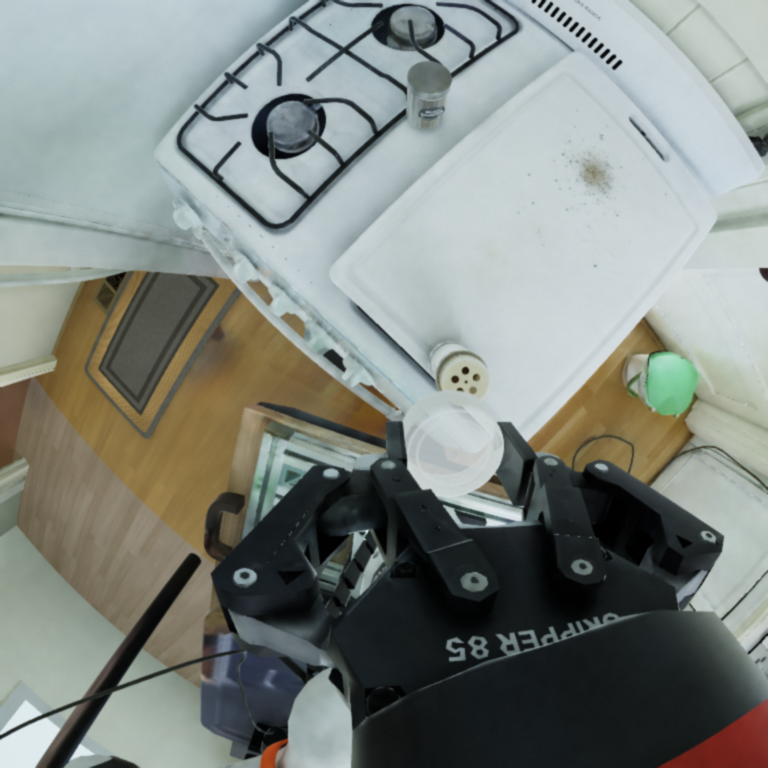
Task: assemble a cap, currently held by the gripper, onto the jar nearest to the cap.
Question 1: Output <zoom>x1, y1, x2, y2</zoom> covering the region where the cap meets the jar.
<zoom>350, 320, 570, 540</zoom>
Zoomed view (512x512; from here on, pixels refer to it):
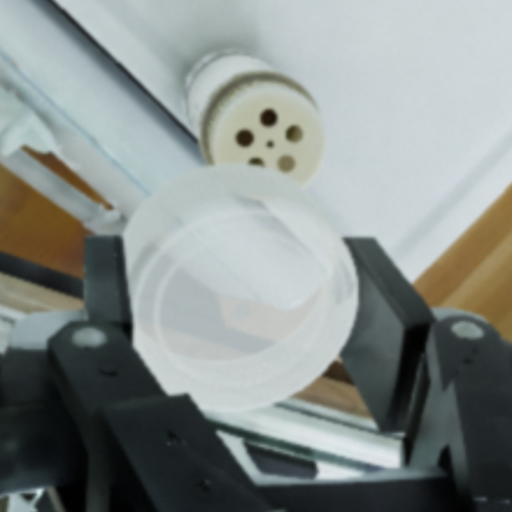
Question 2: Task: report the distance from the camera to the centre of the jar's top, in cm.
29.6 cm
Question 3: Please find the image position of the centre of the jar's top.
(270, 144)
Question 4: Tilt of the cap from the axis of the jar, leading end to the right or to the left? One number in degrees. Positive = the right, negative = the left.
-3
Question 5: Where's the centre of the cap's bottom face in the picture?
(225, 269)
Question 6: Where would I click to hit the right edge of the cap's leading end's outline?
(333, 266)
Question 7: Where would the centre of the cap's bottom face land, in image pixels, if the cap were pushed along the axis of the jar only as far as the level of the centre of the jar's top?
(179, 141)
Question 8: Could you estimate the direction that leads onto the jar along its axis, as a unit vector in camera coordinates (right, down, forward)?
[0.04, -0.21, 0.98]
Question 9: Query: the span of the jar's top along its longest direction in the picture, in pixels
118 px
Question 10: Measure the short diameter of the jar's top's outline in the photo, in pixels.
113 px
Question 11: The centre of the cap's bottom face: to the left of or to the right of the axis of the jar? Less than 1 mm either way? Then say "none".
Left
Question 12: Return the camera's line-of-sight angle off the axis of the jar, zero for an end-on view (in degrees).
16°
